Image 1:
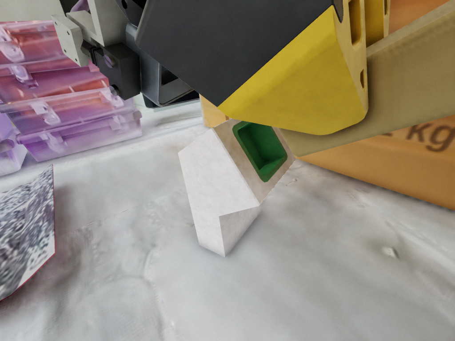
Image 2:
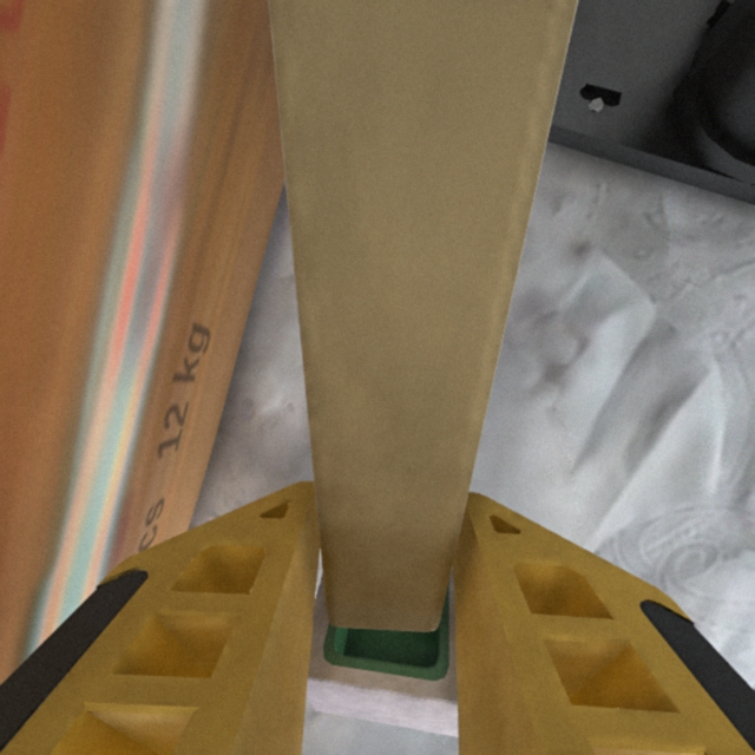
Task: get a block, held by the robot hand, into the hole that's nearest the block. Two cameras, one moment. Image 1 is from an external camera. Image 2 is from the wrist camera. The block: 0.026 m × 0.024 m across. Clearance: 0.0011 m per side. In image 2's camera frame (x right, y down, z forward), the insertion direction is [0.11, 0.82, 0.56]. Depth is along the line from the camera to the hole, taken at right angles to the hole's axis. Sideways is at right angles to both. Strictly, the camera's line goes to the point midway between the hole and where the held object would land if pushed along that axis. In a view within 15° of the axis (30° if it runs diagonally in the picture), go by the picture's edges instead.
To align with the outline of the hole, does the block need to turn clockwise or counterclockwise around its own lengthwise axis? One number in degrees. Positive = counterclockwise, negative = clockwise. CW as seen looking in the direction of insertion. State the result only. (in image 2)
-7.2
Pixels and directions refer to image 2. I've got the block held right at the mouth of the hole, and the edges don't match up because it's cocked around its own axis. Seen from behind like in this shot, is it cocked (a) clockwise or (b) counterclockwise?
b
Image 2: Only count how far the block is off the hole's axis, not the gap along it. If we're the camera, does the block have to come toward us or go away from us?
away from us
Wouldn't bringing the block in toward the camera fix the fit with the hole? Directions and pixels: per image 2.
No
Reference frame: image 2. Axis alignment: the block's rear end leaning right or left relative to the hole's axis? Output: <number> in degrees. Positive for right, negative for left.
7.9
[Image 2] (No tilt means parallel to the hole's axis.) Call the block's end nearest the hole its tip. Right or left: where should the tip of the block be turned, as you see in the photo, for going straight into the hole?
right
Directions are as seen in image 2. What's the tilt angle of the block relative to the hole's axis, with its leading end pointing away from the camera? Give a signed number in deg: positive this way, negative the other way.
-1.5
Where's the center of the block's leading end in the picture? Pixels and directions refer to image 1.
(291, 124)
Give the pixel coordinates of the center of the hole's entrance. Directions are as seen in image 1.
(263, 144)
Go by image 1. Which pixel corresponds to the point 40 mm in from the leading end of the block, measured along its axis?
(400, 77)
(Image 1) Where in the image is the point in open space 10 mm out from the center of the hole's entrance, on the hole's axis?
(278, 136)
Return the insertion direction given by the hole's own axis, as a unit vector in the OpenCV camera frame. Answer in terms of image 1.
[-0.65, 0.31, 0.69]
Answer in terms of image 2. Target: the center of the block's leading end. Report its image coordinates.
(383, 582)
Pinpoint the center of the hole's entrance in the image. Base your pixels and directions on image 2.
(389, 606)
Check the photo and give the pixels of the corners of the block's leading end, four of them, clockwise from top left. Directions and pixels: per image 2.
(340, 539), (428, 543), (437, 635), (328, 630)
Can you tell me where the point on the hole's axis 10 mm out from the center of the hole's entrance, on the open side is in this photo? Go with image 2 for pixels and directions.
(386, 589)
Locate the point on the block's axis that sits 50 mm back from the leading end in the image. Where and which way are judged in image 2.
(392, 428)
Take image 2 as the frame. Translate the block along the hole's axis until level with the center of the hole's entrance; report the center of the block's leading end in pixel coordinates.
(390, 615)
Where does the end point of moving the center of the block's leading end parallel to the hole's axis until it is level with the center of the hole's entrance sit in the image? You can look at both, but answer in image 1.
(260, 140)
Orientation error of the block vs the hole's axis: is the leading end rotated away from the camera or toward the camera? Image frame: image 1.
away
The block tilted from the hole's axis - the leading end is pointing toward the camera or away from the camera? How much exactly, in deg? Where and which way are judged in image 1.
away, 6.5°
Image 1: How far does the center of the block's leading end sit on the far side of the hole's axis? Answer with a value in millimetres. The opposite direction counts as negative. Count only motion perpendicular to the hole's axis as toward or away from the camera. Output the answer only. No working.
-1
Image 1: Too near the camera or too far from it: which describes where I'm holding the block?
Too near the camera.
